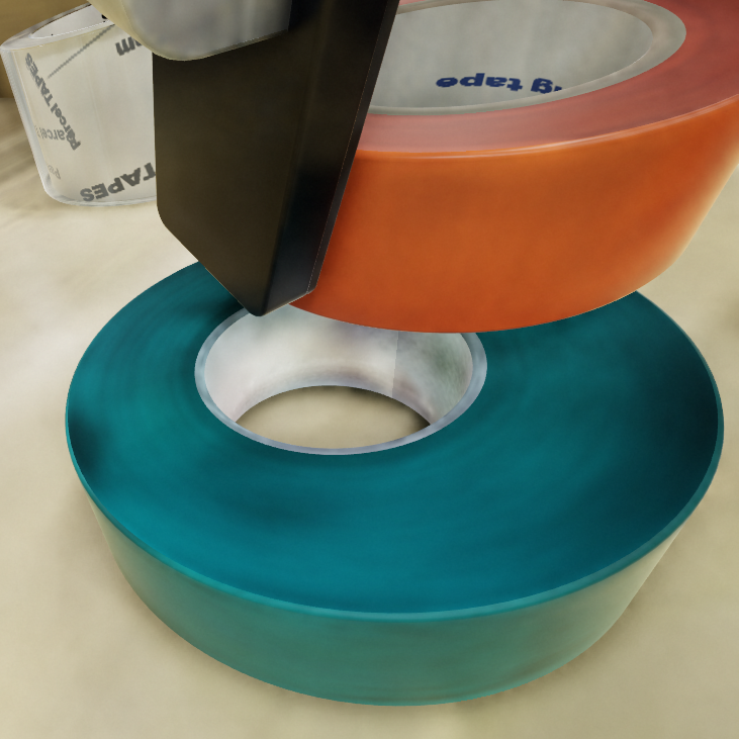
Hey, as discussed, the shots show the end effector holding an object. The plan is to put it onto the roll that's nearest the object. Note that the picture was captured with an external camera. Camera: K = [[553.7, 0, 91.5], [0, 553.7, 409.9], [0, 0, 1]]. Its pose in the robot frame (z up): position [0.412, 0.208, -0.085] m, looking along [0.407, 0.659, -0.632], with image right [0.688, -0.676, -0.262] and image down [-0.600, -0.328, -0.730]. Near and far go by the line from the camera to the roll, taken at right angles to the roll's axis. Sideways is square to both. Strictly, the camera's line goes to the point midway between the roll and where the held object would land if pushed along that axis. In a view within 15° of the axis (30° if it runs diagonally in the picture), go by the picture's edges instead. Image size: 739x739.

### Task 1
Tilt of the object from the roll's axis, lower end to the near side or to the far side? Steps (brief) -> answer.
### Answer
If it were straight, the object would be seen about 65° from end-on
It's seen about 62° from end-on
Its rear end leans 65 - 62 = 3° to the near side, so its lower end points to the far side
=> Far side
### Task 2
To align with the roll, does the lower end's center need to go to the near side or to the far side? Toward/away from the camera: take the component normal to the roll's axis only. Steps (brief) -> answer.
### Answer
Lower end at [421, 207], roll at [326, 354]
Gap along the axis ≈ 10.8 mm
Pushed straight on, it lands at [412, 279]
Its miss has a component of 74.1 px to the far side
Scale that way ≈ 4.16 px/mm
Offset = 74.1 / 4.16 = 17.8 mm
=> Near side
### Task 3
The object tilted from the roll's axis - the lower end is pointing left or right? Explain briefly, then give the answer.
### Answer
Lower end at [421, 207]
10 mm back along its center line: [438, 128]
If it were straight, that would be at [430, 127]
The difference has a component of 8.1 px right
At about 9.86 px/mm, that's 8.1 / 9.86 = 0.8 mm
Its rear end leans asin(0.8 / 10) = 5° that way, so its lower end points left
=> Left
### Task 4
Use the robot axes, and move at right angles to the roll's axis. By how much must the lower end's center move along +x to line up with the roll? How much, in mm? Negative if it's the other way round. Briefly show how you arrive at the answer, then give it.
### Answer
Move right ≈ -9.9 mm, along [0.40, -0.92, 0.00]
Move to the far side ≈ -17.8 mm, along [0.92, 0.40, 0.00]
x: -9.9 × 0.4 + -17.8 × 0.92 = -20.3 mm
=> -20.3
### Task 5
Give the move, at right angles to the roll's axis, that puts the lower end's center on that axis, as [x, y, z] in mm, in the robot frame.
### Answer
[-20.3, 2.0, 0.0]
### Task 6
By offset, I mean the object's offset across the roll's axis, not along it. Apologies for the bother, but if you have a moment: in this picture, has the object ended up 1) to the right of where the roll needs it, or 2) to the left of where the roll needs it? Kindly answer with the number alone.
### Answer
1
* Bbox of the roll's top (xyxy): [62, 223, 724, 614]
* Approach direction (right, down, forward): [0.26, 0.73, 0.63]
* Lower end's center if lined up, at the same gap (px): [327, 282]
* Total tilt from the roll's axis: 6°
